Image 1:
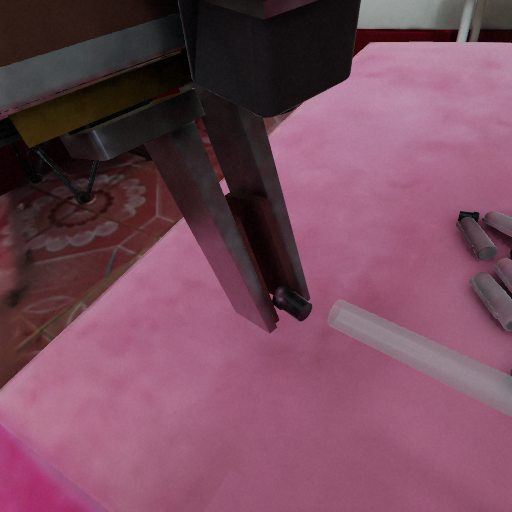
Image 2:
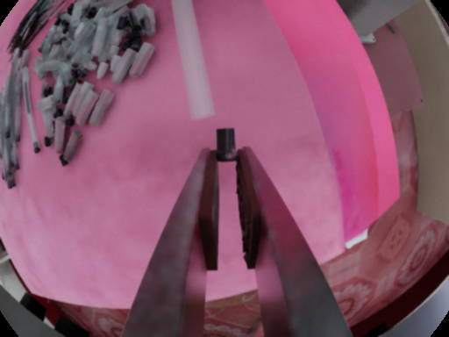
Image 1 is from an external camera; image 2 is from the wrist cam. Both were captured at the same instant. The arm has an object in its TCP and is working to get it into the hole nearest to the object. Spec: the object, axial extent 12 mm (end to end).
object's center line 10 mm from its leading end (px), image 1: (283, 297)
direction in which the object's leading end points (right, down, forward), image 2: [-0.05, -0.99, -0.15]
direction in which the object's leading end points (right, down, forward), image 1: [0.67, 0.43, -0.61]

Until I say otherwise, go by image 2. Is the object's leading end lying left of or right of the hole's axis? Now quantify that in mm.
7 mm right
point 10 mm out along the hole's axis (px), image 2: (208, 141)
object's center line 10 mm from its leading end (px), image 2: (226, 155)
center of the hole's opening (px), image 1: (335, 312)
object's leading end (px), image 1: (305, 312)

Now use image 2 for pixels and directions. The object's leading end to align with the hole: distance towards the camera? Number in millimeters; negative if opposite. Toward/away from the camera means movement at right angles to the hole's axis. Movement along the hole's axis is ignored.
-4

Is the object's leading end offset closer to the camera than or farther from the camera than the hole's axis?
closer
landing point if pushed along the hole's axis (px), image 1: (323, 321)
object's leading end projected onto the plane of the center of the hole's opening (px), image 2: (221, 111)

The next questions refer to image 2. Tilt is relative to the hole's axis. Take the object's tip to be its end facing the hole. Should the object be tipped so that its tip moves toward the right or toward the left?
Its tip should move toward the left.

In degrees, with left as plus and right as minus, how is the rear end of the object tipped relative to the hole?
+9°
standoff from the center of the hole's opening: 7 mm
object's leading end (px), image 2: (225, 129)
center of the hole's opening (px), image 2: (203, 116)
